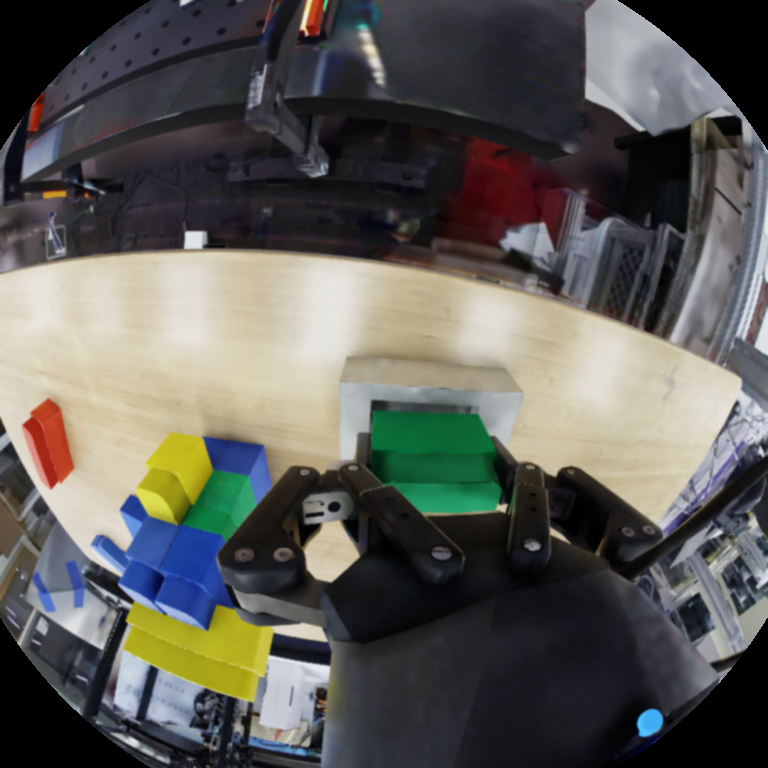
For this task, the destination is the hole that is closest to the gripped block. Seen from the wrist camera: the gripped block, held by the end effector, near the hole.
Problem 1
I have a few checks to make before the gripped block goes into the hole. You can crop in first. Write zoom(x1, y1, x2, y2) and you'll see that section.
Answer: zoom(320, 330, 530, 540)
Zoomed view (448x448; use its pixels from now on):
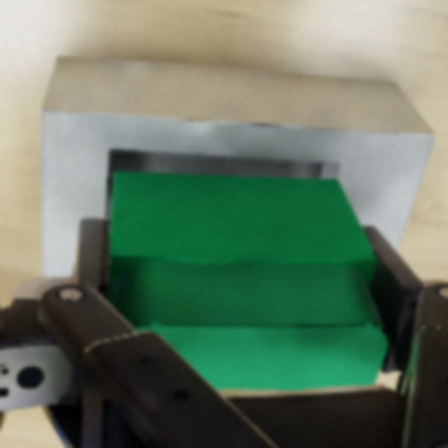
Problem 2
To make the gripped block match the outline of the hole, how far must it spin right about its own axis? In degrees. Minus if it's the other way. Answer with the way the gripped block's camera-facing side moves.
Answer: 1
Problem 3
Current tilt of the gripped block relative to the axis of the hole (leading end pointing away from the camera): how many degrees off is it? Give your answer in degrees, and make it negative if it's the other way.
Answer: 3
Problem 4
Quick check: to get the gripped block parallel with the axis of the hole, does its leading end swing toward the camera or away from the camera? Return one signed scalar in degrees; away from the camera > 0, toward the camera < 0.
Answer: -3
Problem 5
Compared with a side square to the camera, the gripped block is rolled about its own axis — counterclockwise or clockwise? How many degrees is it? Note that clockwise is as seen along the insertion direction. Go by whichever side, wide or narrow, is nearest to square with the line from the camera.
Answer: 15 degrees clockwise
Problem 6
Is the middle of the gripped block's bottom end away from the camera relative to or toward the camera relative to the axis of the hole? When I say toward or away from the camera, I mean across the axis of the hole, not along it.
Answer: away
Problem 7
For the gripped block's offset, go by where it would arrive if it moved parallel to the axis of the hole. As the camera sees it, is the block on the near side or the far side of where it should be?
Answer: the far side
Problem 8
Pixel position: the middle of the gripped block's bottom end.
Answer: [223, 222]
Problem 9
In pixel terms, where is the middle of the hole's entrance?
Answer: [219, 206]
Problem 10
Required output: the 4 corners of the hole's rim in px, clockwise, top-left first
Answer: [108, 148], [341, 162], [315, 255], [102, 246]
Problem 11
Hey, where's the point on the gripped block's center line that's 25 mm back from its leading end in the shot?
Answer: [233, 277]
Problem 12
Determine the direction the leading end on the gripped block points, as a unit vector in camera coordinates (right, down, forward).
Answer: [0.01, -0.42, 0.91]
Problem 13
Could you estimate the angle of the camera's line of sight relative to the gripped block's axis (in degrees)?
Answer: 35
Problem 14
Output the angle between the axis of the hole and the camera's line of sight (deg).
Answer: 36
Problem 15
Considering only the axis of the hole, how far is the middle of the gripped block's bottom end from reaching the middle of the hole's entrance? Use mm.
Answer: 5.6 mm
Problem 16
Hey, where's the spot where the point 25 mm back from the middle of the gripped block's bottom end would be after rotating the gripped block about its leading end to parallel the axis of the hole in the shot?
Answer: [233, 281]
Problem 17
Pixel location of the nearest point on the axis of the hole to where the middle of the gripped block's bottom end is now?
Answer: [221, 218]
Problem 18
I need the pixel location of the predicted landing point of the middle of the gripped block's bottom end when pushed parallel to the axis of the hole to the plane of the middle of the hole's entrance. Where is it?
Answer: [221, 211]
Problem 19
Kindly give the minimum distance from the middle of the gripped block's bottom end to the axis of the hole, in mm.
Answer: 1.8
